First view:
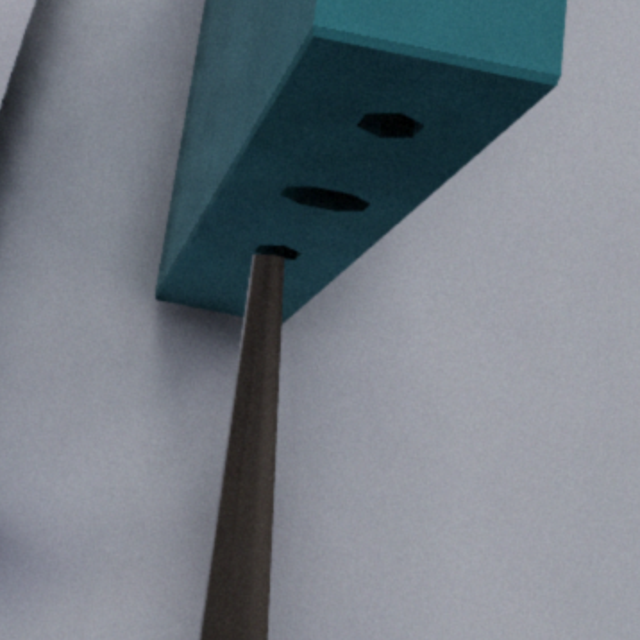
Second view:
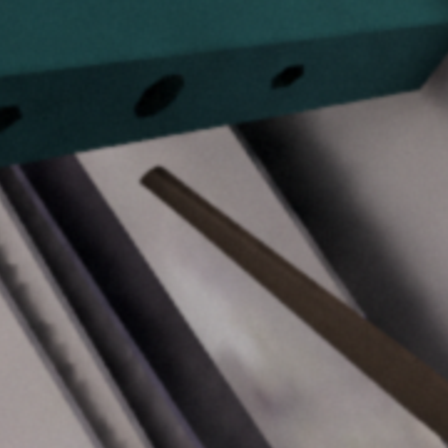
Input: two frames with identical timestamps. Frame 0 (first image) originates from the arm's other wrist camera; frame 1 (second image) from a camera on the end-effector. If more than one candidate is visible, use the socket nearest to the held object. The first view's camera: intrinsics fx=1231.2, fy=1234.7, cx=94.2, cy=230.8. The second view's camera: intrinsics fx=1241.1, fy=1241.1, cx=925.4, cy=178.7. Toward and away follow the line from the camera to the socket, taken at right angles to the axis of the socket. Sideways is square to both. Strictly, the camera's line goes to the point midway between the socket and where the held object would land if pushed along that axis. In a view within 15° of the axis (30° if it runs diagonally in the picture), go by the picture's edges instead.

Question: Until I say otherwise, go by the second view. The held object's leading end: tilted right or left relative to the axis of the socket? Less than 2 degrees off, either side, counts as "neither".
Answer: left

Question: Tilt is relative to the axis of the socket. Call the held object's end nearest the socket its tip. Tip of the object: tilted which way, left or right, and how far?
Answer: 12.0° to the left

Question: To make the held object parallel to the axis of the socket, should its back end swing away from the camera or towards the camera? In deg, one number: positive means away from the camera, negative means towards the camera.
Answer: -3.9
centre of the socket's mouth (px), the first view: (324, 199)
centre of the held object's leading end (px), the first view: (268, 256)
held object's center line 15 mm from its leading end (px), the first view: (250, 456)
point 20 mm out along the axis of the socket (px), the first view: (291, 449)
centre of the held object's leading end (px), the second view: (151, 174)
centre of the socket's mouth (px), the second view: (159, 96)
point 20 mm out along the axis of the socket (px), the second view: (274, 241)
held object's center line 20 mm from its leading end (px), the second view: (304, 297)
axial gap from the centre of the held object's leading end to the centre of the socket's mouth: 0.65 cm
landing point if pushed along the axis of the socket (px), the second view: (114, 127)
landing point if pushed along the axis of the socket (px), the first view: (280, 176)
